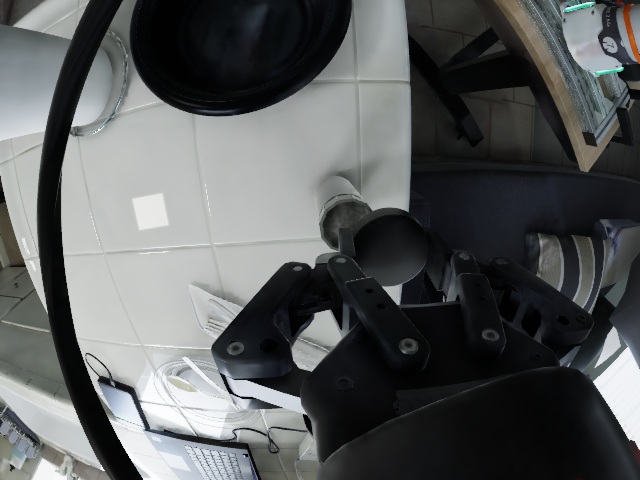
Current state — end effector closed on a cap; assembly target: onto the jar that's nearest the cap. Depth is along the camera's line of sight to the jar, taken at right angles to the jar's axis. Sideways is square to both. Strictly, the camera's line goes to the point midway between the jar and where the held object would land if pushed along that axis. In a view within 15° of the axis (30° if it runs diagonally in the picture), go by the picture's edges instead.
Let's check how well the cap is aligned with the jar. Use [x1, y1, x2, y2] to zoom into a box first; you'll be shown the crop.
[290, 140, 470, 320]
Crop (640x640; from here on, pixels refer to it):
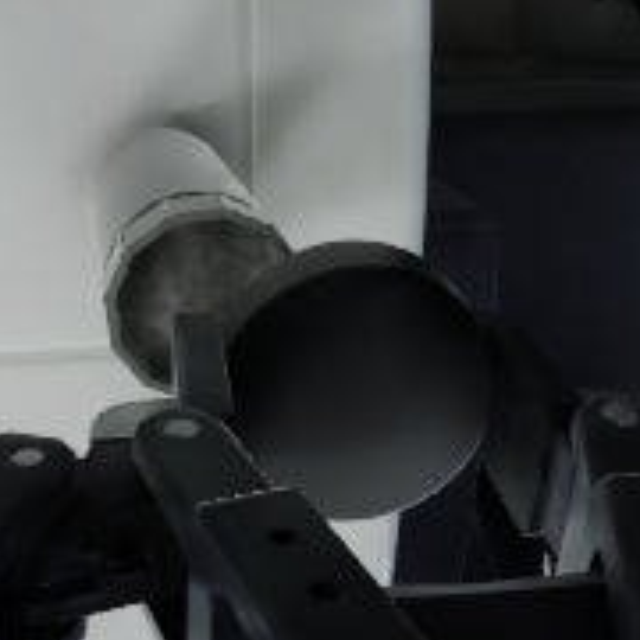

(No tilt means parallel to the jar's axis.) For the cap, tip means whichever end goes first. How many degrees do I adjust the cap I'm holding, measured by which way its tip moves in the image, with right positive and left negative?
-7°

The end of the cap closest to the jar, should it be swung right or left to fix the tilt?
It should be swung left.

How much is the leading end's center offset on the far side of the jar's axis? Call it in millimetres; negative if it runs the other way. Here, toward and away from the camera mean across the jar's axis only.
9.9

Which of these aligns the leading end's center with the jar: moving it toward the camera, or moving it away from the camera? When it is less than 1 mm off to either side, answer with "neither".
toward
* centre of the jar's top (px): x=208, y=308
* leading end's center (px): x=345, y=367
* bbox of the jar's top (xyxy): [104, 207, 308, 403]
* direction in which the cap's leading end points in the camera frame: [0.04, -0.44, 0.90]
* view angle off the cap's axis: 29°
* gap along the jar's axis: 28.5 mm
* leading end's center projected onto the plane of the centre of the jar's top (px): x=304, y=308
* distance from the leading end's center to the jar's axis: 18.7 mm
